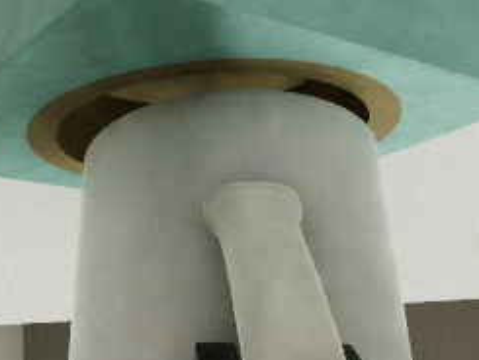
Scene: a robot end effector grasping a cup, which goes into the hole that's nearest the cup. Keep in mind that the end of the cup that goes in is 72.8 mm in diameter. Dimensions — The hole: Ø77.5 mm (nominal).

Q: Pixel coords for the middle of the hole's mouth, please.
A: [209, 134]
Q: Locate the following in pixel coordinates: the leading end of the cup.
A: [227, 160]
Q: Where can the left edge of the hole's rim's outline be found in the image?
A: [57, 144]
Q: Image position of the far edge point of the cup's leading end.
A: [228, 215]
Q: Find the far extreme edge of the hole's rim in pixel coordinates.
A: [213, 178]
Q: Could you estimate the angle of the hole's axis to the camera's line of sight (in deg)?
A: 71
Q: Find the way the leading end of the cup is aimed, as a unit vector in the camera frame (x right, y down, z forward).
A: [0.00, -0.96, 0.29]
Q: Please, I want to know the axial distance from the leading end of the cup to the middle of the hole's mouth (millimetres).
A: 9
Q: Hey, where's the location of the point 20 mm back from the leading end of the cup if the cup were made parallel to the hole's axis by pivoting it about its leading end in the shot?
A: [231, 240]
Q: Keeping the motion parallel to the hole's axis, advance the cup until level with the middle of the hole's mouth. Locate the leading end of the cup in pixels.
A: [225, 125]
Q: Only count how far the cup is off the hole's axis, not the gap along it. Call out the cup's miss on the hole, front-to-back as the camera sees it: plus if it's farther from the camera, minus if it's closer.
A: -6 mm
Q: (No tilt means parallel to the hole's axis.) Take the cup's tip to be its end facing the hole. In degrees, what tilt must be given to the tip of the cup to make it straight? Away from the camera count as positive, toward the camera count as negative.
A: -8°
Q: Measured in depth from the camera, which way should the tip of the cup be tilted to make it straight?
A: Toward the camera
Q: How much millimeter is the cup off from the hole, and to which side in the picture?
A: 4 mm to the right
